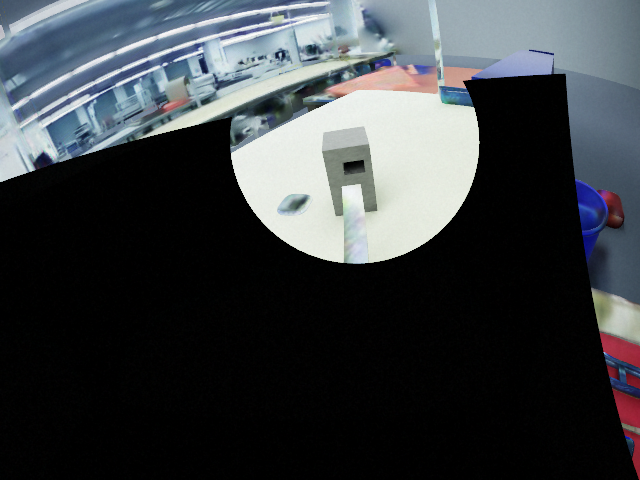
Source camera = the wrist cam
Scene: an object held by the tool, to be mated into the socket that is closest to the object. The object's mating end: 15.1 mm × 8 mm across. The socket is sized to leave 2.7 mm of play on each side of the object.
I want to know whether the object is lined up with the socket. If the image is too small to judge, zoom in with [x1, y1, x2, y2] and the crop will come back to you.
[320, 140, 420, 240]
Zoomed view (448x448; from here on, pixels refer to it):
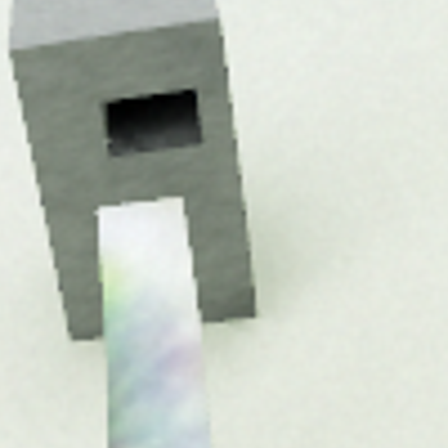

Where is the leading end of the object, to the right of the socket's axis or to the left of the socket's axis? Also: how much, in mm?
left, 4 mm

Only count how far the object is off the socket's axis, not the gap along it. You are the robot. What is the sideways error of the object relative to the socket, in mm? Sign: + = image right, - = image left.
-4 mm

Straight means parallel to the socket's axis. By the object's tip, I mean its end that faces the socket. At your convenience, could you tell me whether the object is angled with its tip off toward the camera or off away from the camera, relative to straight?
Toward

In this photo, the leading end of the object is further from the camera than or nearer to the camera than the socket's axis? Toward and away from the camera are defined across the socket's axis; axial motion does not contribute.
nearer

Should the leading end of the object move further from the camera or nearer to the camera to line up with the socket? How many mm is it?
further, 6 mm

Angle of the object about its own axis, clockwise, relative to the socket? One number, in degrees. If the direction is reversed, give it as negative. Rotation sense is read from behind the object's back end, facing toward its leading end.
1
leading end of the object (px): (142, 220)
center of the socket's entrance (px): (152, 123)
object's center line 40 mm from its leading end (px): (156, 367)
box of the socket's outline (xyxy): [99, 88, 203, 158]
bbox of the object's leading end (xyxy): [97, 197, 185, 243]
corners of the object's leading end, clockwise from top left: (97, 208), (181, 197), (185, 233), (103, 243)
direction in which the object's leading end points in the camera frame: [0.02, -0.70, 0.71]
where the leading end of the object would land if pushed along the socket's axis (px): (130, 101)
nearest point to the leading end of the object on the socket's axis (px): (167, 245)
